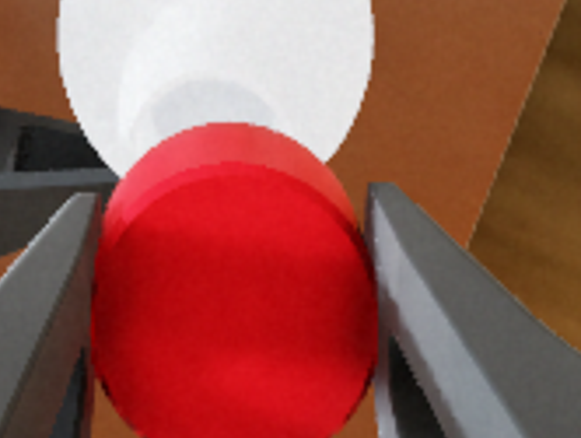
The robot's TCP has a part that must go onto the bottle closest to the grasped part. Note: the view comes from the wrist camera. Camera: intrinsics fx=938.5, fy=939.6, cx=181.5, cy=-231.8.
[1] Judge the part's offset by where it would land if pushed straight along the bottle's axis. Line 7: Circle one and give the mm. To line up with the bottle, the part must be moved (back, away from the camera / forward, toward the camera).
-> Forward, toward the camera, 3.4 mm
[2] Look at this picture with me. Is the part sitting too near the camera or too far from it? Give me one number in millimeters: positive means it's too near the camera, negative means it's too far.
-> -3.4 mm
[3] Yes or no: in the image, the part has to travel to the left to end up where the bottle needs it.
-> Yes
